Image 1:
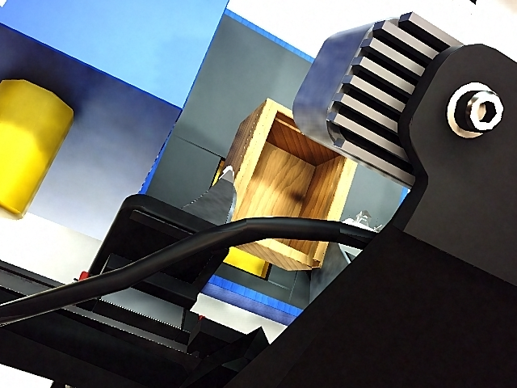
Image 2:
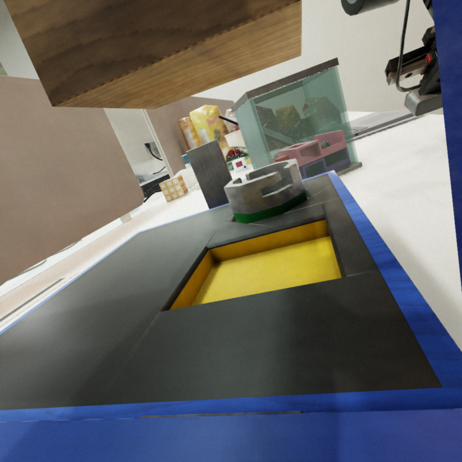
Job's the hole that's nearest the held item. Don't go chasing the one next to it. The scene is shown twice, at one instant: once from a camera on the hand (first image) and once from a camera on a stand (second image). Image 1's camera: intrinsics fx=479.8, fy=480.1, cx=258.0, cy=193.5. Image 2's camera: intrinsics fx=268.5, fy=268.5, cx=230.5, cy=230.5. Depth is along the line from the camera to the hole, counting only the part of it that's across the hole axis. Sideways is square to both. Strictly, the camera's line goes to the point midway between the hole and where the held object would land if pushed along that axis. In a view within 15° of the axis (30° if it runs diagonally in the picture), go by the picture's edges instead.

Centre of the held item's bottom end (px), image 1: (263, 196)
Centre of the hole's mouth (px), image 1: (244, 218)
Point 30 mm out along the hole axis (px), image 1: (264, 207)
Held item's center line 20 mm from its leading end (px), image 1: (281, 188)
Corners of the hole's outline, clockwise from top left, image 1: (221, 157), (293, 191), (267, 280), (187, 248)
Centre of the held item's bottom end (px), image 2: (197, 76)
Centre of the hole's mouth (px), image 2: (253, 256)
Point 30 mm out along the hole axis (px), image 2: (225, 181)
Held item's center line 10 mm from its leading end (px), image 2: (185, 33)
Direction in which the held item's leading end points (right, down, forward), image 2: [0.27, 0.91, 0.33]
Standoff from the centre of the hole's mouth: 59.5 mm
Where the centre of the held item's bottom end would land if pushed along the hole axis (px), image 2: (268, 268)
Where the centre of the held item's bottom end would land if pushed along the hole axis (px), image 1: (221, 220)

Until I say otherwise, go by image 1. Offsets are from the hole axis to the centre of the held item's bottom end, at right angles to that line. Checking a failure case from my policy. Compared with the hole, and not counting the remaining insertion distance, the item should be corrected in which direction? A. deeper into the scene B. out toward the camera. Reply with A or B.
A

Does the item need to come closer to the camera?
No.

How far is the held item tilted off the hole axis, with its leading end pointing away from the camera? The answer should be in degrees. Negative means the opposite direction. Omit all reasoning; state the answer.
4

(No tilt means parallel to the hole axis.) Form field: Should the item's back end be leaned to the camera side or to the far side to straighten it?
The back end should be leaned 4° to the far side.

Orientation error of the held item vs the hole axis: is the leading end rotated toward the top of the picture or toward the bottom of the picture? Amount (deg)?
3° up

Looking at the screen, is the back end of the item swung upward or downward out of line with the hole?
downward
